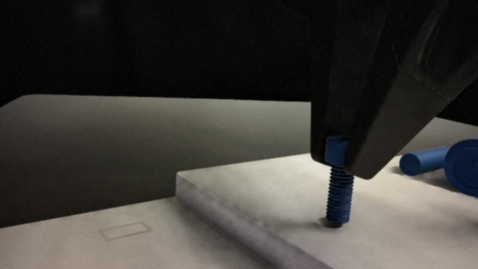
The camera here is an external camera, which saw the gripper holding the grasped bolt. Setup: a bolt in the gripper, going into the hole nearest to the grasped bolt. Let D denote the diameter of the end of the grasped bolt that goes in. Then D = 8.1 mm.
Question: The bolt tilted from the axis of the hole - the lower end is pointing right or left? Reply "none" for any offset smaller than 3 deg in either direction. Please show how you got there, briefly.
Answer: Lower end at (337, 219)
20 mm back along its center line: (343, 163)
If it were straight, that would be at (344, 164)
The difference has a component of 1.0 px left
At about 3.08 px/mm, that's 1.0 / 3.08 = 0.3 mm
Its upper end leans asin(0.3 / 20) = 1° that way, so its lower end points right
Final answer: none
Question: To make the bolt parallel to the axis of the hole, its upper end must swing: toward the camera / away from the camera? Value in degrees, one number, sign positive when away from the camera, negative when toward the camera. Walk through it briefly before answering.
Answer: If it were straight, the bolt would be seen about 68° from end-on
It's seen about 68° from end-on
Its upper end leans 68 - 68 = 0°
Final answer: 0
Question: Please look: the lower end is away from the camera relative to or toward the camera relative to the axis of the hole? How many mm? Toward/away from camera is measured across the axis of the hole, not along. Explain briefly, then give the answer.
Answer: Lower end at (337, 219), hole at (329, 222)
Gap along the axis ≈ 2.9 mm
Pushed straight in, it lands at (336, 226)
Its miss has a component of 3.2 px toward the camera
Scale that way ≈ 1.14 px/mm
Offset = 3.2 / 1.14 = 2.8 mm
Final answer: toward, 2.8 mm
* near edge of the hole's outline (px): (328, 227)
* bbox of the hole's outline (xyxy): [316, 217, 342, 227]
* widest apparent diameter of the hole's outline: 26 px
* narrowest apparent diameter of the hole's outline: 10 px
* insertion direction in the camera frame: [-0.07, 0.98, 0.21]
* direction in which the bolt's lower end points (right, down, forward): [-0.05, 0.98, 0.19]
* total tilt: 1 deg
